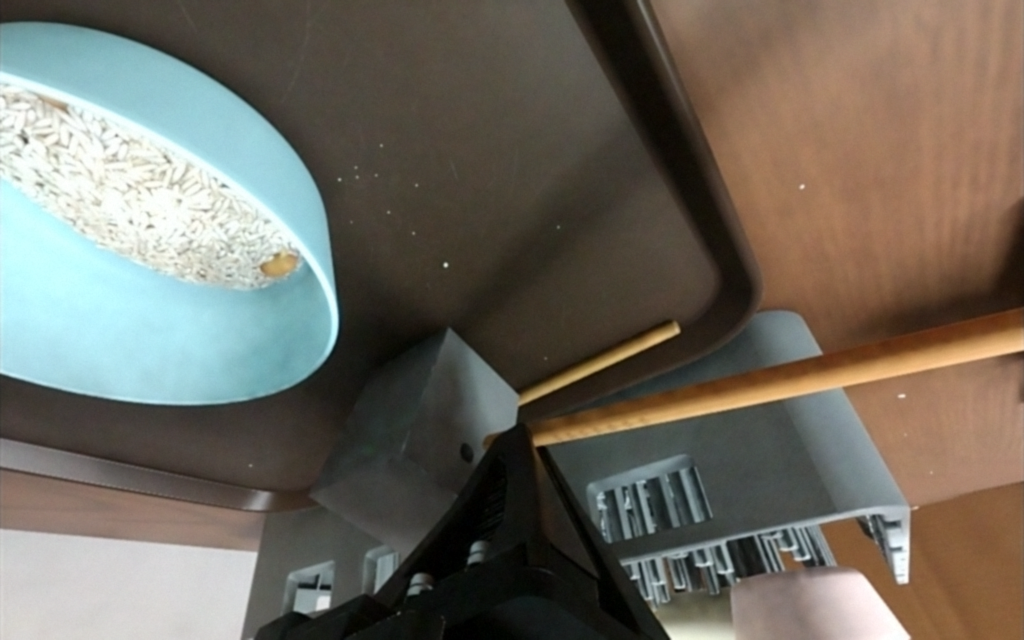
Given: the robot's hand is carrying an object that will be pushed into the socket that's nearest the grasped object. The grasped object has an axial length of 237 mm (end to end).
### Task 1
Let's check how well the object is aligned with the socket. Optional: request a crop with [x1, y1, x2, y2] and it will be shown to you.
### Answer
[430, 410, 530, 510]
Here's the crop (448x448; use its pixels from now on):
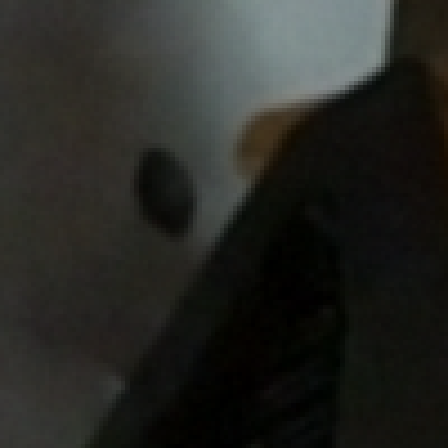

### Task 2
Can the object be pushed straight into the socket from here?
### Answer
No. Tilt the object's tail end 6° up in the image and 15° away from the camera, pivoting on its leading end. Then slide it straight in.

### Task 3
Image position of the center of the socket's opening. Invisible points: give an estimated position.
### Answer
[165, 192]

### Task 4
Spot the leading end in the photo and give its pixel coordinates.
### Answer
[261, 156]

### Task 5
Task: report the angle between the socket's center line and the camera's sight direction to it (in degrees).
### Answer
51°

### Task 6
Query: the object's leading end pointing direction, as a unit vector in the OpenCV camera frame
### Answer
[-0.66, 0.32, 0.68]

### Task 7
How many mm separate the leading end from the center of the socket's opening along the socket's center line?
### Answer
12 mm

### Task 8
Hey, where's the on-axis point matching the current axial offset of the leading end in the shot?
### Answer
[262, 153]

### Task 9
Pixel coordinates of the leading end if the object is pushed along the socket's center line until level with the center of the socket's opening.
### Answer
[164, 195]

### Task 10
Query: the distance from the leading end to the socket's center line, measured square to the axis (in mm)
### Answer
0 mm
